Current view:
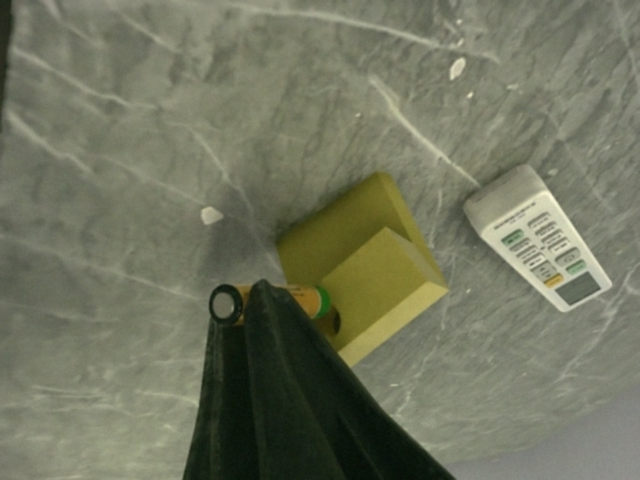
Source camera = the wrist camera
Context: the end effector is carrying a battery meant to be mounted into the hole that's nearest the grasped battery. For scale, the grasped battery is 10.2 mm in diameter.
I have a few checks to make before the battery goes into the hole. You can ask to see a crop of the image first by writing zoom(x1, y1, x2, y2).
zoom(240, 220, 390, 370)
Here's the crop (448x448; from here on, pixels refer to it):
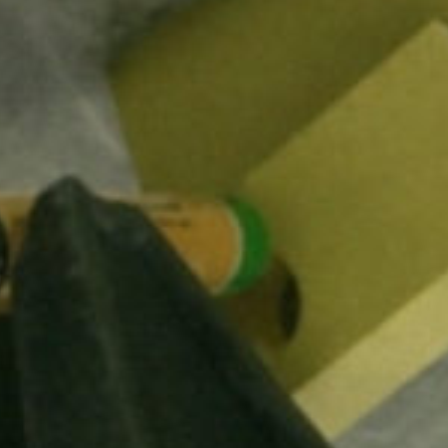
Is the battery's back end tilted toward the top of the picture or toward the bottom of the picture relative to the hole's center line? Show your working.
Leading end at (234, 243)
30 mm back along its center line: (57, 250)
If it were straight, that would be at (95, 224)
The difference has a component of 28.8 px toward the bottom of the picture
At about 11.52 px/mm, that's 28.8 / 11.52 = 2.5 mm
Its back end leans asin(2.5 / 30) = 5° that way, so its leading end points toward the top of the picture
Answer: Down
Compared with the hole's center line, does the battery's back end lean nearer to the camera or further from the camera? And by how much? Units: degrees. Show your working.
Leading end at (234, 243)
30 mm back along its center line: (57, 250)
If it were straight, that would be at (95, 224)
The difference has a component of 37.2 px further from the camera
At about 9.98 px/mm, that's 37.2 / 9.98 = 3.7 mm
Its back end leans asin(3.7 / 30) = 7° that way, so its leading end points nearer to the camera
Answer: Further, 7°
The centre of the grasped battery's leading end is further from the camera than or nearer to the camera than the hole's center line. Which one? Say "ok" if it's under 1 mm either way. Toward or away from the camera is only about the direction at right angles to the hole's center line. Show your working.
Leading end at (234, 243), hole at (241, 304)
Gap along the axis ≈ 2.4 mm
Pushed straight in, it lands at (243, 244)
Its miss has a component of 3.2 px further from the camera
Scale that way ≈ 8.72 px/mm
Offset = 3.2 / 8.72 = 0.4 mm
Answer: ok
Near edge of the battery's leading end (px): (276, 247)
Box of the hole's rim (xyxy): [184, 240, 300, 369]
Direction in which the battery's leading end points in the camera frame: [0.52, 0.08, 0.85]
